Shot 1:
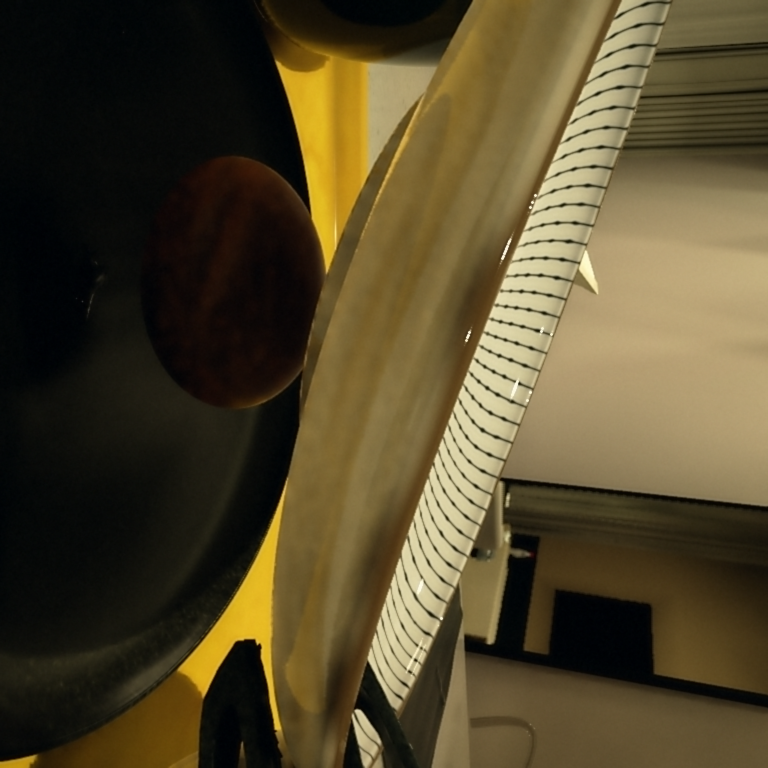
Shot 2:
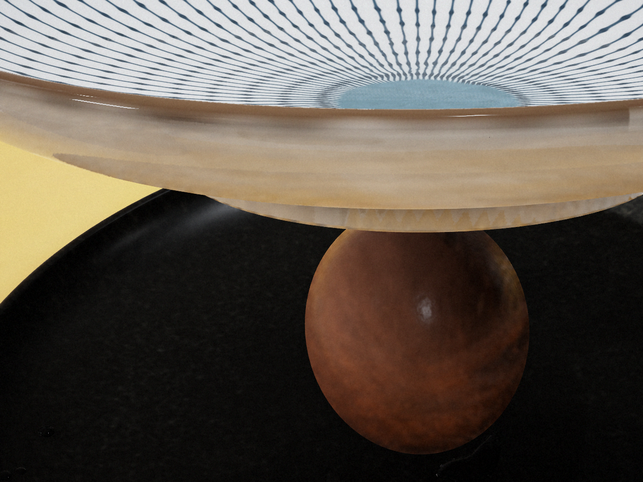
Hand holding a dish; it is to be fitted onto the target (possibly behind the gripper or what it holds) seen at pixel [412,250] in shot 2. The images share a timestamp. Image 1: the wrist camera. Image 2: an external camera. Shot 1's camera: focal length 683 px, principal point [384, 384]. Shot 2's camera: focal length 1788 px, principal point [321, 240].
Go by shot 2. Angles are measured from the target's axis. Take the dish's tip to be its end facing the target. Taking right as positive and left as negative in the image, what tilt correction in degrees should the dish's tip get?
3.8°
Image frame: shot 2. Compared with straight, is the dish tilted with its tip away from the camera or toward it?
It's tilted with its tip toward the camera.
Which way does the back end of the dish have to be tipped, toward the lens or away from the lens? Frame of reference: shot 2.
Toward the lens
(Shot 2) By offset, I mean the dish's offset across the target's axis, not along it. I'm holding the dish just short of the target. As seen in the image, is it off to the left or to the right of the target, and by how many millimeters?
To the right, 2.1 mm
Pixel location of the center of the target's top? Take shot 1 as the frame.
[313, 279]
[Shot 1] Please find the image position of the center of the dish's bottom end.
[397, 285]
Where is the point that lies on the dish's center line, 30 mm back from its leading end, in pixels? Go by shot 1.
[530, 330]
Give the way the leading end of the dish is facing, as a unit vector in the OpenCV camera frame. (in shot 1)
[-0.91, -0.35, 0.24]
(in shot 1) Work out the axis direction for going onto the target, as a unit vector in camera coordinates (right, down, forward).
[-0.95, -0.07, 0.29]
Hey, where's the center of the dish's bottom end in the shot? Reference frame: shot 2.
[419, 154]
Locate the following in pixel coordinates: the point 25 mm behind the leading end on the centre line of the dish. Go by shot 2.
[422, 13]
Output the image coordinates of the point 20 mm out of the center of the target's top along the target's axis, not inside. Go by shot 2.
[407, 158]
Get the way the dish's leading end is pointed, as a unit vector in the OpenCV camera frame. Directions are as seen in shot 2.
[0.00, 0.94, 0.34]
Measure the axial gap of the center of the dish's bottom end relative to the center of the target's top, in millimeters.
20.6 mm
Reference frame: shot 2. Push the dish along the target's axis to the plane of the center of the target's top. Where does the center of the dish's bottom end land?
[423, 249]
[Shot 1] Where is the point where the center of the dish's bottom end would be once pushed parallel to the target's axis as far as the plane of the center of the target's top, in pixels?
[309, 282]
